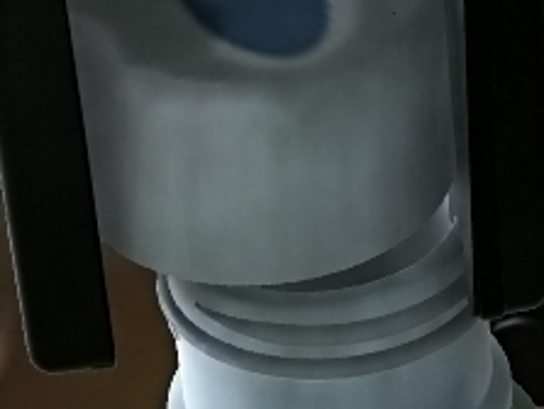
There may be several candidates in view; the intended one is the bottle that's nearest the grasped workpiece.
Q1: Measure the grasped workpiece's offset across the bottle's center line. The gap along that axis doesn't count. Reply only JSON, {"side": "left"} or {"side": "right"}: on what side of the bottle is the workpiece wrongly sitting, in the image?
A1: {"side": "left"}
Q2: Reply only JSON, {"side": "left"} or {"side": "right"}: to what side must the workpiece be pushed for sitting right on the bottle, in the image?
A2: {"side": "right"}
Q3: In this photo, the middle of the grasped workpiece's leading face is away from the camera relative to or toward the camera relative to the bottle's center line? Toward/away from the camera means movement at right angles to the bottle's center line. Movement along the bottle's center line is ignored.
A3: Toward
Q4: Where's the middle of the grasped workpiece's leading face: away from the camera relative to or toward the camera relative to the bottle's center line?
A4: Toward
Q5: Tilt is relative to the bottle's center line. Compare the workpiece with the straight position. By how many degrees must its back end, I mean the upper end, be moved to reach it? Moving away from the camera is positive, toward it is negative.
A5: +2.8°
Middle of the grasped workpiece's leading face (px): [266, 170]
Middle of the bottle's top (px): [319, 210]
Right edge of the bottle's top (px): [480, 193]
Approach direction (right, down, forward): [0.10, 0.77, 0.63]
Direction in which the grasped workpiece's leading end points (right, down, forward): [0.10, 0.74, 0.67]
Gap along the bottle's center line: 6 mm
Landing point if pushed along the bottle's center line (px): [273, 230]
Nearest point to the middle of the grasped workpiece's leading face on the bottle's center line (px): [313, 150]
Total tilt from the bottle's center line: 2.8 degrees
